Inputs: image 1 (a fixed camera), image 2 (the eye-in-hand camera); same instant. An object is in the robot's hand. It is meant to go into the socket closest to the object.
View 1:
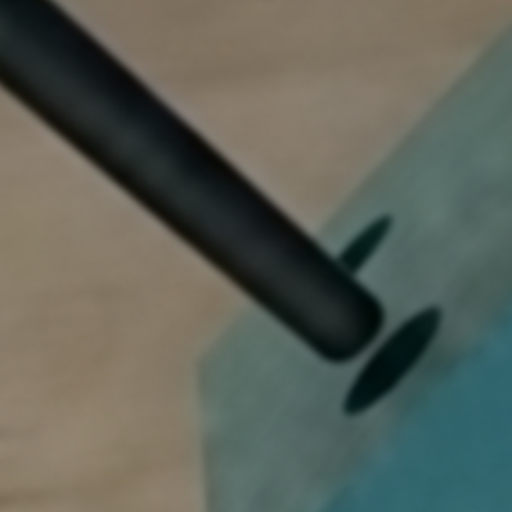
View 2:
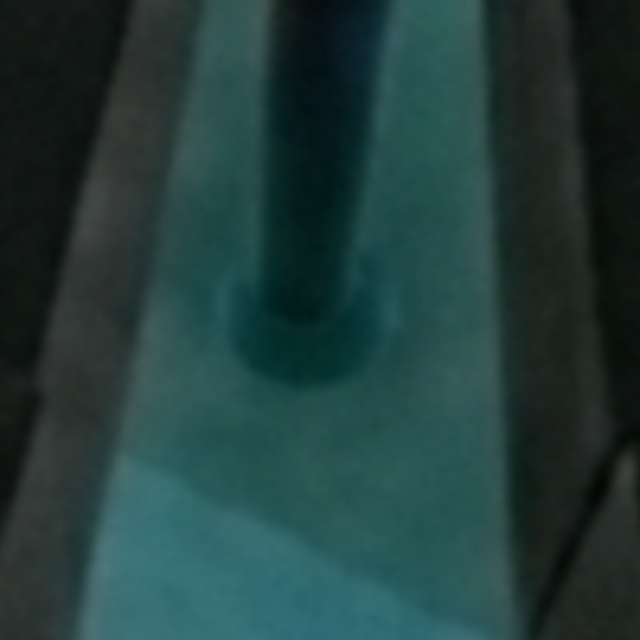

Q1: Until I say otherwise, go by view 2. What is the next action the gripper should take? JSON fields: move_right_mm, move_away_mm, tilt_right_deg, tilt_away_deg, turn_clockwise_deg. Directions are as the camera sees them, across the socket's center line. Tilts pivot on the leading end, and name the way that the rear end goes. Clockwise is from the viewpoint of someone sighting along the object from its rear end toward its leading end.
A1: {"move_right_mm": 0.4, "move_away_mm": 0.3, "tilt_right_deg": -1, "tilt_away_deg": 1, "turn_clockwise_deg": 0}

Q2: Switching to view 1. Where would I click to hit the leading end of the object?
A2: [366, 342]

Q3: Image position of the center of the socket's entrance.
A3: [392, 360]

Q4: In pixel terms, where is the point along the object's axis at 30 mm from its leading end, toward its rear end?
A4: [56, 69]

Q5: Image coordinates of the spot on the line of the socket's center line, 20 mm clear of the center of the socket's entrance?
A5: [191, 189]

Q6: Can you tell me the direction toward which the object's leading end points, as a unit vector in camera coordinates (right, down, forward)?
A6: [0.68, 0.62, 0.40]

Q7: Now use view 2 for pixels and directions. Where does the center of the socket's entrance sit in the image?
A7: [306, 306]

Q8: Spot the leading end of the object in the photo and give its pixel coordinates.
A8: [301, 292]

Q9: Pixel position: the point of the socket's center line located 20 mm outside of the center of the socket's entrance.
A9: [318, 150]

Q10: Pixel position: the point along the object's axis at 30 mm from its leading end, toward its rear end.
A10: [326, 47]

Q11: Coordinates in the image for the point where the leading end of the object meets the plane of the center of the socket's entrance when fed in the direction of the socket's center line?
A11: [300, 310]

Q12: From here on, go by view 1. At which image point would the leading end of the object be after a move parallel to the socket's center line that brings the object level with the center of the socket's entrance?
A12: [390, 363]
